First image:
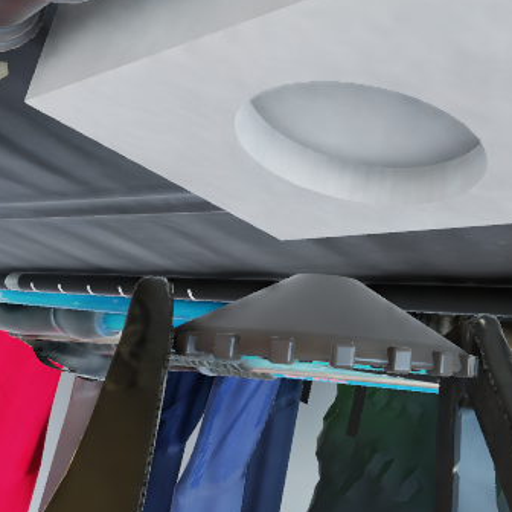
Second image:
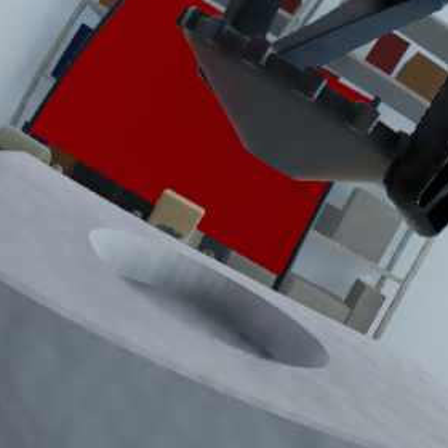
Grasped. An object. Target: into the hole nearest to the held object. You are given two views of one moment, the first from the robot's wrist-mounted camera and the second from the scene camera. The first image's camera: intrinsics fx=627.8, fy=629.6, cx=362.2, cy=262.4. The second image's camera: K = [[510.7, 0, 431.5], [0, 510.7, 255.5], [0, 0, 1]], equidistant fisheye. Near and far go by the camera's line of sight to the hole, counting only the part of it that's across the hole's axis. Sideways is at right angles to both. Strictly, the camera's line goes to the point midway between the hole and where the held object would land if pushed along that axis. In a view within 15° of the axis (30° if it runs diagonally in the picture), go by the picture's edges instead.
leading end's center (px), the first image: [326, 278]
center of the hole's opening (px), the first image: [359, 154]
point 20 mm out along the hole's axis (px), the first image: [341, 255]
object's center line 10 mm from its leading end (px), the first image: [321, 335]
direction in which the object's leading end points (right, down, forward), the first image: [0.08, -0.98, 0.16]
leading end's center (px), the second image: [272, 163]
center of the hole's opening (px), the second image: [211, 294]
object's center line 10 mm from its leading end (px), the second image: [302, 114]
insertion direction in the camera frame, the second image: [-0.49, 0.87, -0.06]
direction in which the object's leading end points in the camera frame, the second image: [-0.54, 0.84, 0.08]
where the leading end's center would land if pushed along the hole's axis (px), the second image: [204, 288]
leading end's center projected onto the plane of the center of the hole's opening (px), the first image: [349, 152]
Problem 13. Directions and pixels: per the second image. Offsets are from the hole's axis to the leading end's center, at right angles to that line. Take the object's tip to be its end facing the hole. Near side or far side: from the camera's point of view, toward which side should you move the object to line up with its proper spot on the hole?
Near side
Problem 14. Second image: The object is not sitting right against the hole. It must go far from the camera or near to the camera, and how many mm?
Near to the camera, by 1.1 mm.
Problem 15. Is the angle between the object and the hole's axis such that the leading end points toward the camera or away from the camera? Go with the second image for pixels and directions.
away
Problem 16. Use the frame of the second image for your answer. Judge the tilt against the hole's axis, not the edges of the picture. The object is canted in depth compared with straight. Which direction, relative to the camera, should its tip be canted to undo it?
Toward the camera
